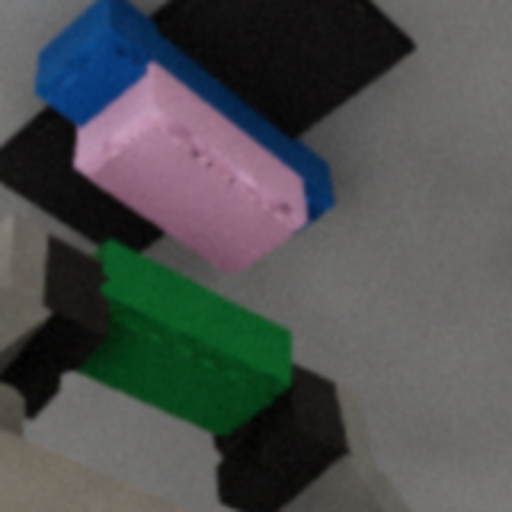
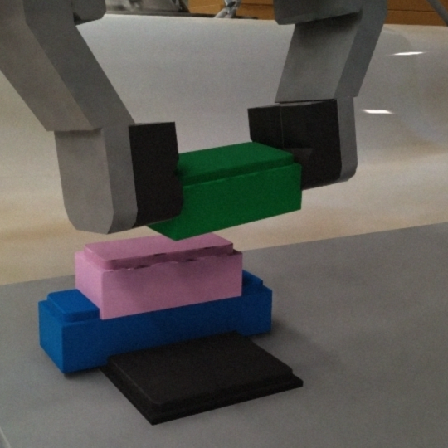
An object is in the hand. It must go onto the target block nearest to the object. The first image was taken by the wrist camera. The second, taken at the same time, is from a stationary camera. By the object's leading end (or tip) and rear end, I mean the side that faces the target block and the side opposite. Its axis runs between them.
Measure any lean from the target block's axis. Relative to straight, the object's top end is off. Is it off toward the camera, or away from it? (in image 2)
toward

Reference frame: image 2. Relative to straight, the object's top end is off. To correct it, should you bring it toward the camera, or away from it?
away

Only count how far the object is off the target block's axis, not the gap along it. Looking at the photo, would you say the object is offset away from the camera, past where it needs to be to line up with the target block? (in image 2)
No

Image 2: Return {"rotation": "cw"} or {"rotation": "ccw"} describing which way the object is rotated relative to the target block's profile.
{"rotation": "ccw"}

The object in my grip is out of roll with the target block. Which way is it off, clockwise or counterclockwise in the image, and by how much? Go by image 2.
Counterclockwise, by 10.1°.

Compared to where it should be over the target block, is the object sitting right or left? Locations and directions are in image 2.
right

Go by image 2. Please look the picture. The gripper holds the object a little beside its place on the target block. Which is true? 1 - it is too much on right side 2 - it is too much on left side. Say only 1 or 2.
1
